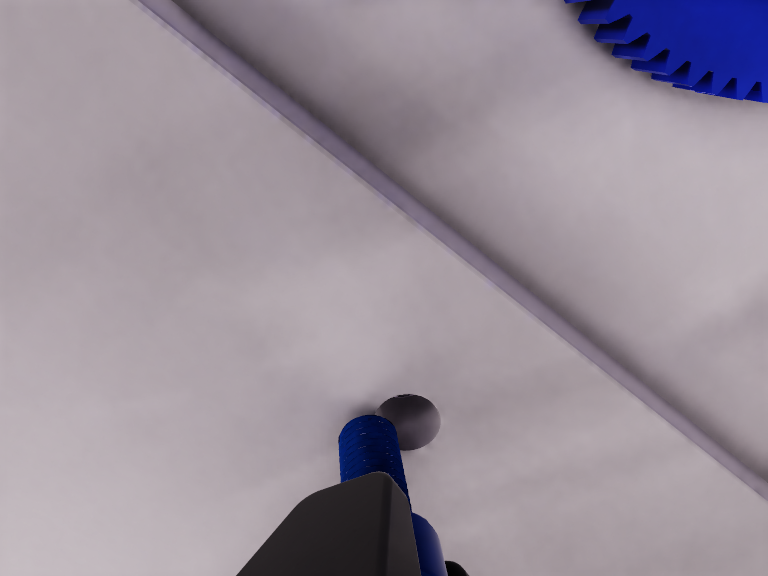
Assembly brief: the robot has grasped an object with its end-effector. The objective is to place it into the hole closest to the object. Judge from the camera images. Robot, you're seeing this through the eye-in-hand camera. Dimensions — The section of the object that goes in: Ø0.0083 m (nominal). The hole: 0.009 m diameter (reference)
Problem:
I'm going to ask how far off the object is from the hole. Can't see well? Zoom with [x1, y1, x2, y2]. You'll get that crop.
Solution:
[230, 310, 480, 560]
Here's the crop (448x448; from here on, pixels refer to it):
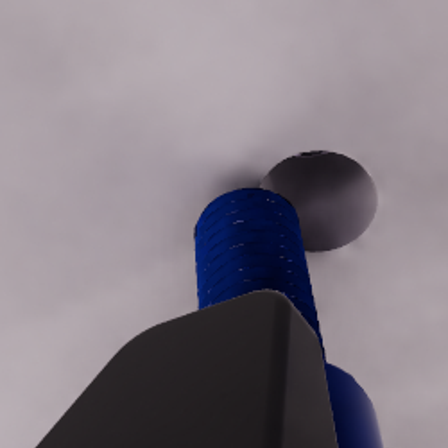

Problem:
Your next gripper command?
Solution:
Tilt the object's rear end 4 deg left, pivoting on its leading end. Shift the object 5.5 mm right and 0.9 mm closer to the camera. Then guide it straight in.

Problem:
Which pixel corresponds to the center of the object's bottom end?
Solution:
(246, 227)

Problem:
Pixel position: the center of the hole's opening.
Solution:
(317, 204)

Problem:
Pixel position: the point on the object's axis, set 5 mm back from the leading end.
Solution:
(251, 269)

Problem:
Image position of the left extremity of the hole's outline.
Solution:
(257, 207)

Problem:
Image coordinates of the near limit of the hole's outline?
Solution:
(315, 153)

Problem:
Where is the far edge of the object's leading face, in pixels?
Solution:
(250, 271)

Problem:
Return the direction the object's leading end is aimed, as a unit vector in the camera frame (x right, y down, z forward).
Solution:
[-0.09, -0.39, 0.92]

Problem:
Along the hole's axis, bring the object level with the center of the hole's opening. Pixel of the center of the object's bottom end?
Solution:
(246, 217)
